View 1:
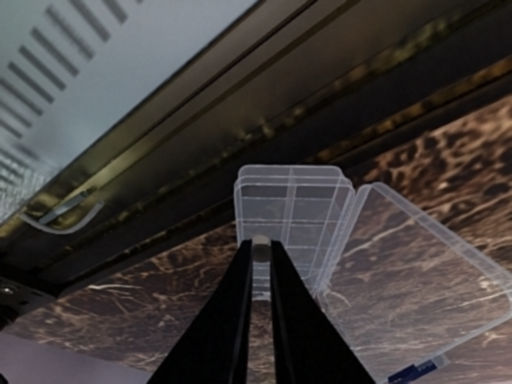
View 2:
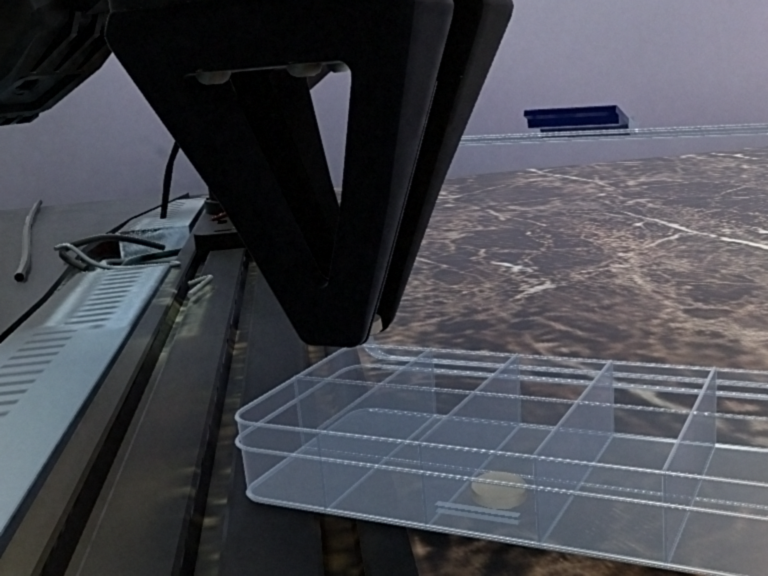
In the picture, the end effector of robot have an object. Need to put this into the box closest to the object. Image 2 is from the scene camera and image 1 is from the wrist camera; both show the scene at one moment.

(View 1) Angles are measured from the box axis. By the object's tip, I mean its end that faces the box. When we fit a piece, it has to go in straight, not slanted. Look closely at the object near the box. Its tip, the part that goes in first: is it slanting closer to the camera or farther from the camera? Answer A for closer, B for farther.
B

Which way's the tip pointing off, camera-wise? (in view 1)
Away from the camera.

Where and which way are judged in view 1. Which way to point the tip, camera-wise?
Toward the camera.

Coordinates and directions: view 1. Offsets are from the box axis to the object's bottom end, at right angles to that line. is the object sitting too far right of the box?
no

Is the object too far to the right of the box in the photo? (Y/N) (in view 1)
N

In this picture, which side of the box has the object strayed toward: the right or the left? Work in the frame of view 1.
It has strayed toward the left.

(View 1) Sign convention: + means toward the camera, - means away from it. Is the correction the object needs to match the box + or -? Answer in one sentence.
The correction is -.

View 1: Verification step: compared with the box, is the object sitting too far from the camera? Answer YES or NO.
NO
